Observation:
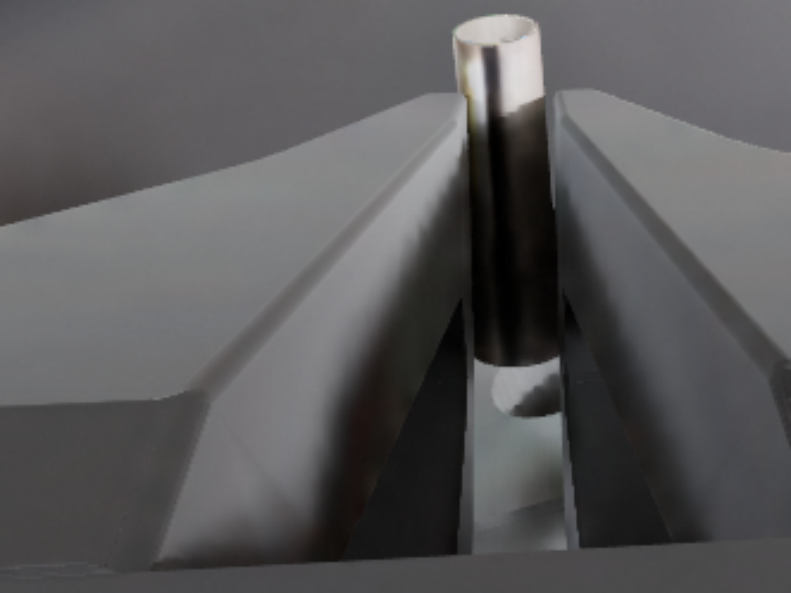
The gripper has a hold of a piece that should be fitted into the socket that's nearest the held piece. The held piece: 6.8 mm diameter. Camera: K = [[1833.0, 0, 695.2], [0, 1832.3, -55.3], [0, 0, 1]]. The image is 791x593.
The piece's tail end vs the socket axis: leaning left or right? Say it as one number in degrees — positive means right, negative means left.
16

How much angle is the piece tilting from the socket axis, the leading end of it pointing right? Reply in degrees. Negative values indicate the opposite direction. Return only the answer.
-16

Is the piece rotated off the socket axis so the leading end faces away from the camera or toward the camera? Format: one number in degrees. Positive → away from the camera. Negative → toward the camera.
-2

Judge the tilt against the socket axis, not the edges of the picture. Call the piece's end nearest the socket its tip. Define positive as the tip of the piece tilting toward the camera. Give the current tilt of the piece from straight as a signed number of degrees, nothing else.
2

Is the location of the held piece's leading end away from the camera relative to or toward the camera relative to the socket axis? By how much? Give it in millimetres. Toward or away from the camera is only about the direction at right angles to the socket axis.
6 mm toward
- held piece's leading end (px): [521, 338]
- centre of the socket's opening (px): [554, 371]
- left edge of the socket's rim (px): [492, 400]
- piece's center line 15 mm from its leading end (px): [503, 118]
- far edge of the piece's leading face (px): [510, 312]
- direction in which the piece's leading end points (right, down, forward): [0.04, 0.95, 0.32]
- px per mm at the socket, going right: 15.0
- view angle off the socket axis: 56°
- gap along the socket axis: 8 mm
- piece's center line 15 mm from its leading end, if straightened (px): [437, 140]
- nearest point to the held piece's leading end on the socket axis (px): [517, 281]
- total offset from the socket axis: 6 mm
